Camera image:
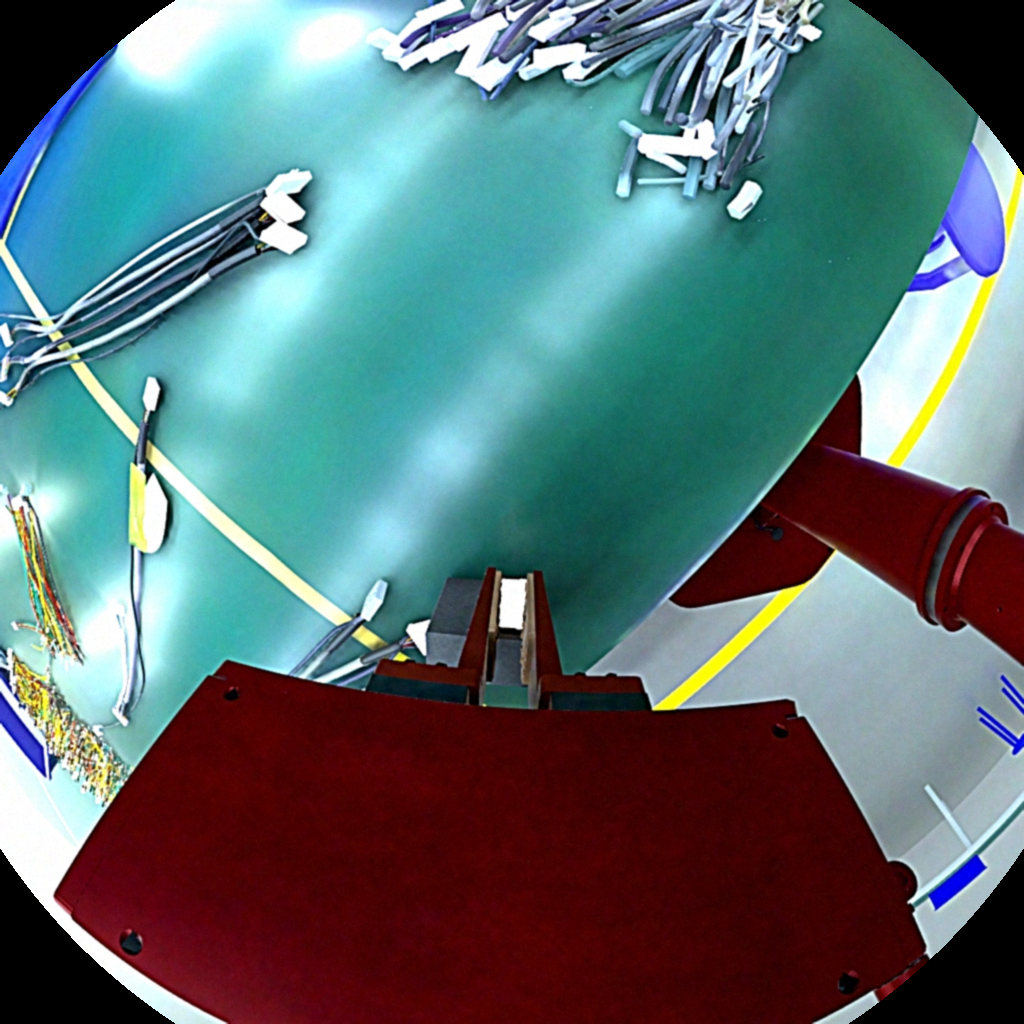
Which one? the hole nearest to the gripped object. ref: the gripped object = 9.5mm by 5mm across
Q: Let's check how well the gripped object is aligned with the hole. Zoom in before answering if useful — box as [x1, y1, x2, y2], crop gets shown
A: [460, 570, 560, 670]
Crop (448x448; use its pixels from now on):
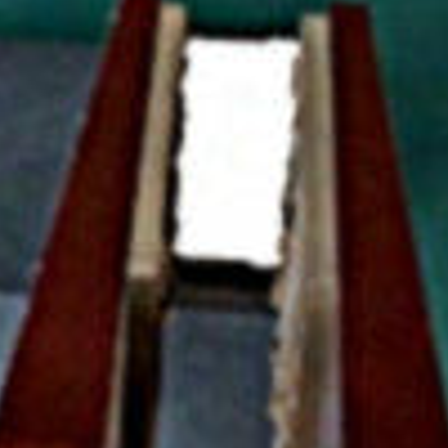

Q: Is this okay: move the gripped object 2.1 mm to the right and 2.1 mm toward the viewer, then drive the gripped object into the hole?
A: No. Swing the gripped object's rear end 4° away from the viewer, pivoting on its leading end. Then make that move, and slide it straight in.

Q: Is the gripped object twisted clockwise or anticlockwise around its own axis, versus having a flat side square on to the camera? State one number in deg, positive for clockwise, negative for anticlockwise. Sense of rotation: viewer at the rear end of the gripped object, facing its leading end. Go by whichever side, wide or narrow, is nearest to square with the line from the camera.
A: -2
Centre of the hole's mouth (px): [247, 266]
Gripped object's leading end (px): [225, 246]
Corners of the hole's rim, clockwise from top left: [182, 238], [314, 248], [315, 294], [177, 284]
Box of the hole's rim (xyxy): [177, 238, 315, 294]
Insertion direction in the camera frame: [-0.07, 0.95, 0.30]
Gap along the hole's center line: 0.7 mm
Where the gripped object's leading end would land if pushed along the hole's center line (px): [224, 252]
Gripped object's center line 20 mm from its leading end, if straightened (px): [240, 50]
